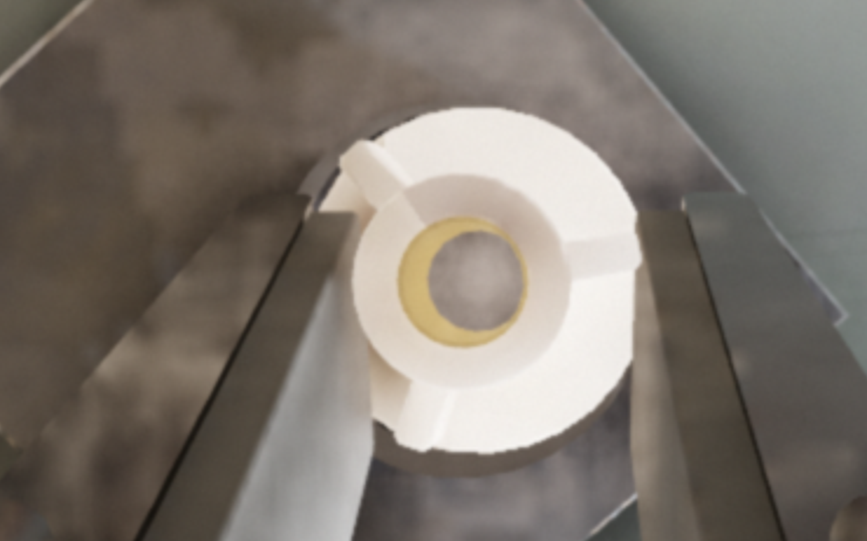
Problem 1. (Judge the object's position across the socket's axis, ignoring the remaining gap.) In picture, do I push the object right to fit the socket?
No
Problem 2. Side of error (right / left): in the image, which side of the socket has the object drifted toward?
Right
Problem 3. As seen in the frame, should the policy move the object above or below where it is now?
Below
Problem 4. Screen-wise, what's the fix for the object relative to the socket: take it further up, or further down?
Take it further down on the screen.
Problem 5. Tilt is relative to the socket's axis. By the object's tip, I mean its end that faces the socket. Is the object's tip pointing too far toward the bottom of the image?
Yes
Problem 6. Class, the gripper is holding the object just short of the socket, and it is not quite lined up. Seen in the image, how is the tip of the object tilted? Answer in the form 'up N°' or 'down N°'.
down 4°
